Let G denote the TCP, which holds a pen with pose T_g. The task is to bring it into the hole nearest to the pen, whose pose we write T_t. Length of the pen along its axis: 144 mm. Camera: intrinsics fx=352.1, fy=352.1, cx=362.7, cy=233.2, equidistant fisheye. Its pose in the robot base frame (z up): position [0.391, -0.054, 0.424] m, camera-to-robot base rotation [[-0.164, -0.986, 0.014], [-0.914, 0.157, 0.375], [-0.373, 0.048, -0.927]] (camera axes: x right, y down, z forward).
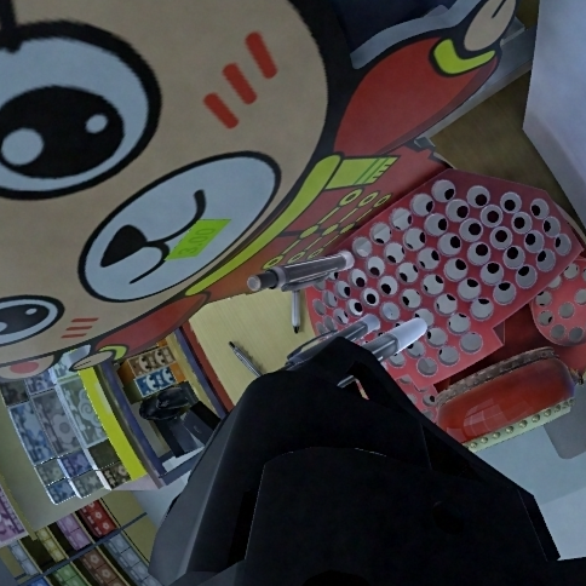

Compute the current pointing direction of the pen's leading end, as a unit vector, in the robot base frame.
[-0.12, -0.06, -0.99]
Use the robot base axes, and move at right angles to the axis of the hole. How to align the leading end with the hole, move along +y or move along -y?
+y
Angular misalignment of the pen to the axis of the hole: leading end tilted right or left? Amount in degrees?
right, 5°
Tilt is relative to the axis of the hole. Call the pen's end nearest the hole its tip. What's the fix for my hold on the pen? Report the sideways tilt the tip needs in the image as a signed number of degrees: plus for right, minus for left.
-5°
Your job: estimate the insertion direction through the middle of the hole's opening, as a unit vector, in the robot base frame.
[0.00, 0.00, -1.00]
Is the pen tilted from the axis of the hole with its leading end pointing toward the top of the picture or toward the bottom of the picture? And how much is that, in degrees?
down, 6°
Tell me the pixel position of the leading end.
[425, 322]
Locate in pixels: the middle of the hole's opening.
[423, 318]
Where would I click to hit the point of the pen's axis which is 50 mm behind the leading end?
[394, 341]
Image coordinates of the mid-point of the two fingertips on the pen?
[343, 358]
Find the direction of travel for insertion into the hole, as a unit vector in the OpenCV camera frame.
[0.37, -0.05, 0.93]
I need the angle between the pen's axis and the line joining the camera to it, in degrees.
19°
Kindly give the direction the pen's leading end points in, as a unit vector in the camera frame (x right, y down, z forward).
[0.44, 0.06, 0.89]
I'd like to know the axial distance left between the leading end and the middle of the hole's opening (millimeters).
9.1 mm
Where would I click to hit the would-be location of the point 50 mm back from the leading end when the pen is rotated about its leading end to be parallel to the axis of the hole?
[401, 353]
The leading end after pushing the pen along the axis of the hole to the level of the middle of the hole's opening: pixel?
[428, 318]
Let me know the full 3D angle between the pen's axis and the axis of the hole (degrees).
8°
